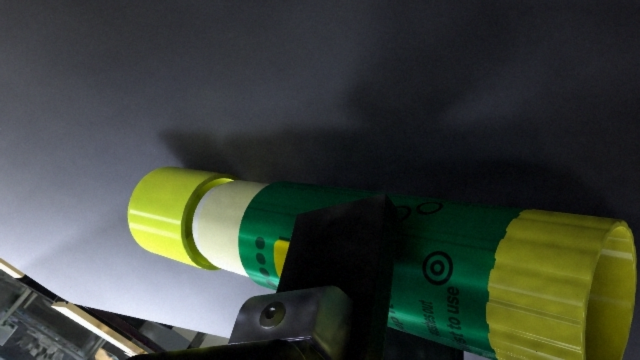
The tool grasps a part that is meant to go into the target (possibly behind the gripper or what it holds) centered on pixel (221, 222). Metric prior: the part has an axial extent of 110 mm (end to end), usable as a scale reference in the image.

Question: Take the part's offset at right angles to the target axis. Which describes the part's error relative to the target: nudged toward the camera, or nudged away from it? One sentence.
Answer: It's nudged toward the camera.
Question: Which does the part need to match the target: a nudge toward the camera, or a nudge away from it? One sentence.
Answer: It needs a nudge away from the camera.
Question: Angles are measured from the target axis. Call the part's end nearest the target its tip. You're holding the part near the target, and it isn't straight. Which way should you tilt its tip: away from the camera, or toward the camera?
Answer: toward
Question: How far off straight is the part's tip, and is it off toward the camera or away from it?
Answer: 4.5°, away from the camera
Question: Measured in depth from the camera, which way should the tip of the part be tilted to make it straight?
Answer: Toward the camera
